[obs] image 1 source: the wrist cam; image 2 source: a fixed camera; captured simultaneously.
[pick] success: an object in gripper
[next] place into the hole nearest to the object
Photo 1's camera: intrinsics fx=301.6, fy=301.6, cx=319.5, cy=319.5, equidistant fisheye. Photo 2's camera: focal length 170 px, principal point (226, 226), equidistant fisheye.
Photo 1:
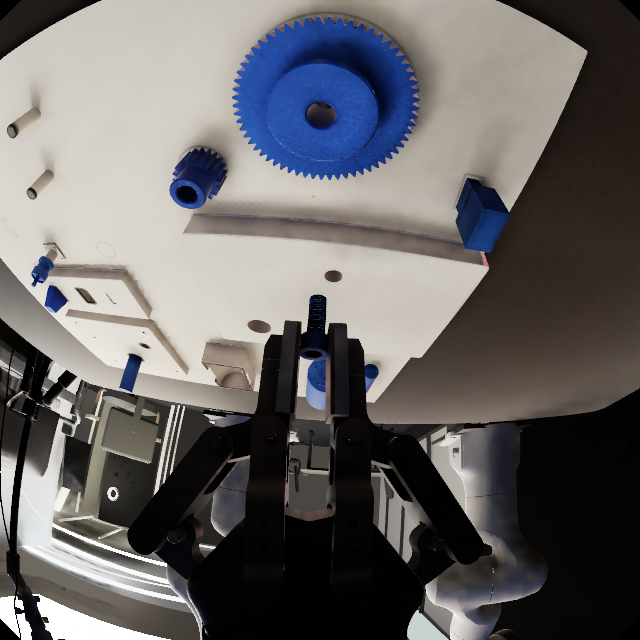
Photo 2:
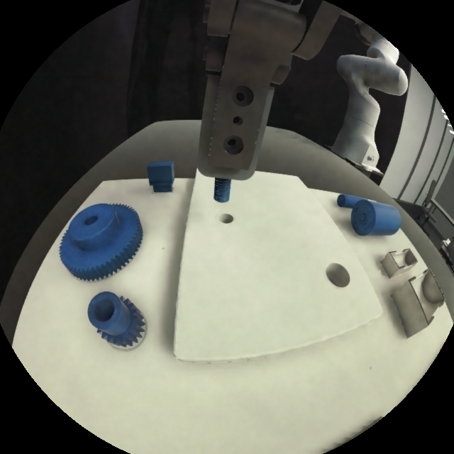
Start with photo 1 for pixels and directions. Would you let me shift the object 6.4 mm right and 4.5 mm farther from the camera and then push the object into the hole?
Yes. It's already straight, so go ahead.

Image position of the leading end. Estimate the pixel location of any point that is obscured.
(318, 298)

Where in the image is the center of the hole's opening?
(333, 276)

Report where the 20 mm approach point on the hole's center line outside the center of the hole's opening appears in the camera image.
(331, 309)

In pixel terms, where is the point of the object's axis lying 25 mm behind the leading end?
(314, 347)

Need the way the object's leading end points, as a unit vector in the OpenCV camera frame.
[0.06, -0.84, 0.53]

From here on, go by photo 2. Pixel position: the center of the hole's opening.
(225, 218)

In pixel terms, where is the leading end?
(221, 198)

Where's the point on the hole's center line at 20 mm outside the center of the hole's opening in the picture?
(229, 188)

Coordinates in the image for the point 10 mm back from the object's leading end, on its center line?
(223, 181)

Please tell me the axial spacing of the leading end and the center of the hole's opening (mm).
17.7 mm

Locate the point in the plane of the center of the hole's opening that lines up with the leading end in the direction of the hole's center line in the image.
(219, 225)

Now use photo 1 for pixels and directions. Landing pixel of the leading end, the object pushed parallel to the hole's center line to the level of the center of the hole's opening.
(321, 269)

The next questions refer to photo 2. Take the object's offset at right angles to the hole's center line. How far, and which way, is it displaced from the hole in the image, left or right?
3.5 mm left
